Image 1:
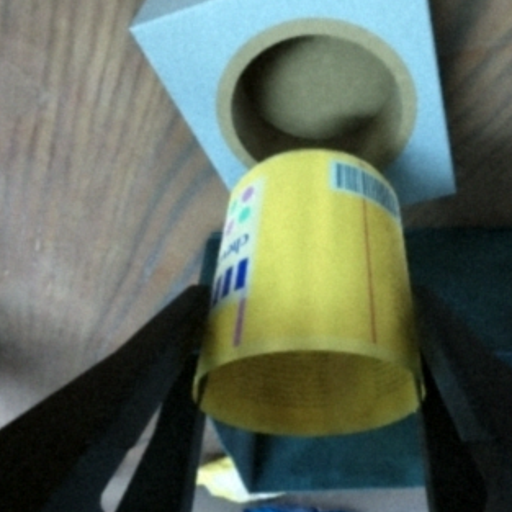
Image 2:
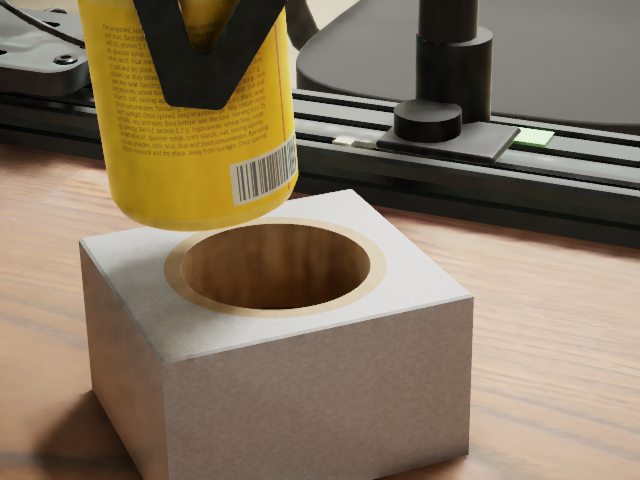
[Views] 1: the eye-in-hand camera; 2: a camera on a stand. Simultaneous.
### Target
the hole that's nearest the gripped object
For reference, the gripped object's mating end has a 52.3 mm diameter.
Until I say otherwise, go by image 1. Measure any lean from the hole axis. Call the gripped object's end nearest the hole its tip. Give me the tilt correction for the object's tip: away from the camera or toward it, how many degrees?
Away from the camera, 4°
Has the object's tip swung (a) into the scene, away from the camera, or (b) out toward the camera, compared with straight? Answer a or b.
b
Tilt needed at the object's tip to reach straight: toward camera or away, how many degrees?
Away, 4°
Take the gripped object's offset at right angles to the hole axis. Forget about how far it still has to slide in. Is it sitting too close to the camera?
No
